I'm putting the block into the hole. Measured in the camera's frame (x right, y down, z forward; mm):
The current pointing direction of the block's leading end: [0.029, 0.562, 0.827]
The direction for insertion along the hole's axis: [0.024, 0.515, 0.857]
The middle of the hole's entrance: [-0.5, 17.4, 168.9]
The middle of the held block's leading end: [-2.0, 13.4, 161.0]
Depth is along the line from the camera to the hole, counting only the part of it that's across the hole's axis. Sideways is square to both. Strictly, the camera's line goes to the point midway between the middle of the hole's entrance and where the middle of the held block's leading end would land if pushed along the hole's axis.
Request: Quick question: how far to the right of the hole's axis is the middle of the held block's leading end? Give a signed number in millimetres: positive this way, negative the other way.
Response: -1.3
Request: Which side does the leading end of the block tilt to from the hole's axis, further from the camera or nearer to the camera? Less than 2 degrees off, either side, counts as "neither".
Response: nearer
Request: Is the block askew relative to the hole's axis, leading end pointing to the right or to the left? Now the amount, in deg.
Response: 0 degrees
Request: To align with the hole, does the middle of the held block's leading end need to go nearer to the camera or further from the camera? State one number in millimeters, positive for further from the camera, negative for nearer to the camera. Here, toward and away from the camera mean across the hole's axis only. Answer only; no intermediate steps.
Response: 0.6
